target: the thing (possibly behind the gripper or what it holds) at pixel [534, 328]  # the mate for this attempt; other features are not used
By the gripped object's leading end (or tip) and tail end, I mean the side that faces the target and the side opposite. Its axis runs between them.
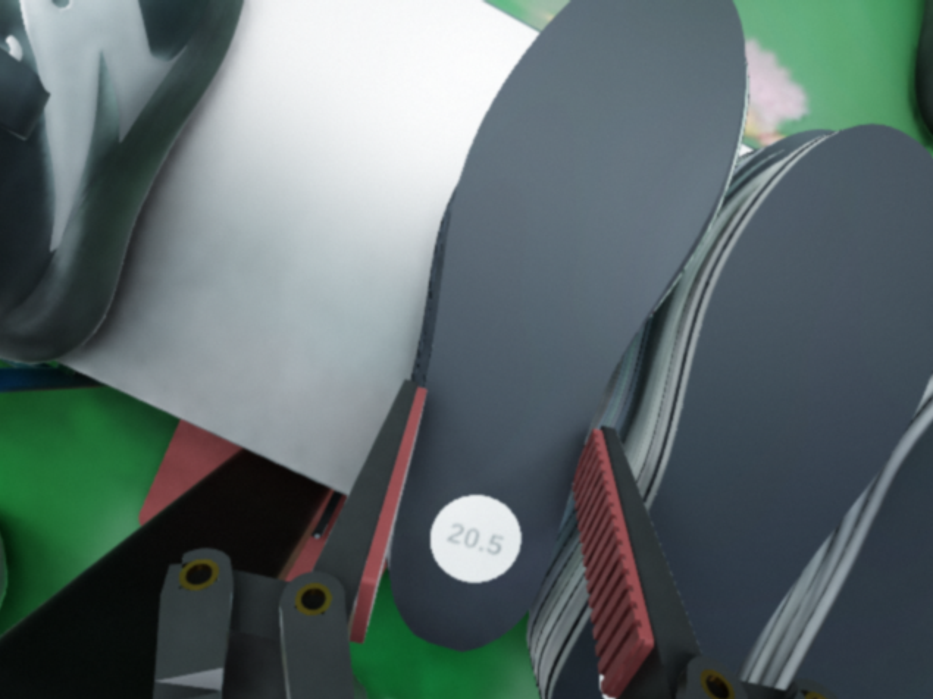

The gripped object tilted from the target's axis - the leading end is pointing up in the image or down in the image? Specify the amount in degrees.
Down, 2 deg

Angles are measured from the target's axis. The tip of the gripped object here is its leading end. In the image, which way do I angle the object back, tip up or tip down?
Tip up

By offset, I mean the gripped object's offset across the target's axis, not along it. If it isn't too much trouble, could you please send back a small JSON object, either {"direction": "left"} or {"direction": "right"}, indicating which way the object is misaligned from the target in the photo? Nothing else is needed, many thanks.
{"direction": "left"}

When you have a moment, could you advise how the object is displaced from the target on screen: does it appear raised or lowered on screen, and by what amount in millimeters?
Raised, 3 mm

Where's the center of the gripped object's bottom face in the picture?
(529, 320)

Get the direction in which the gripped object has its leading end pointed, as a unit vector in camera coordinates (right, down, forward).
[-0.01, -0.12, 0.99]

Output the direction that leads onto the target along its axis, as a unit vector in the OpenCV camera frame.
[-0.01, -0.14, 0.99]

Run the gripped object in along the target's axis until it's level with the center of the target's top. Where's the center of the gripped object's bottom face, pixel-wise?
(528, 319)
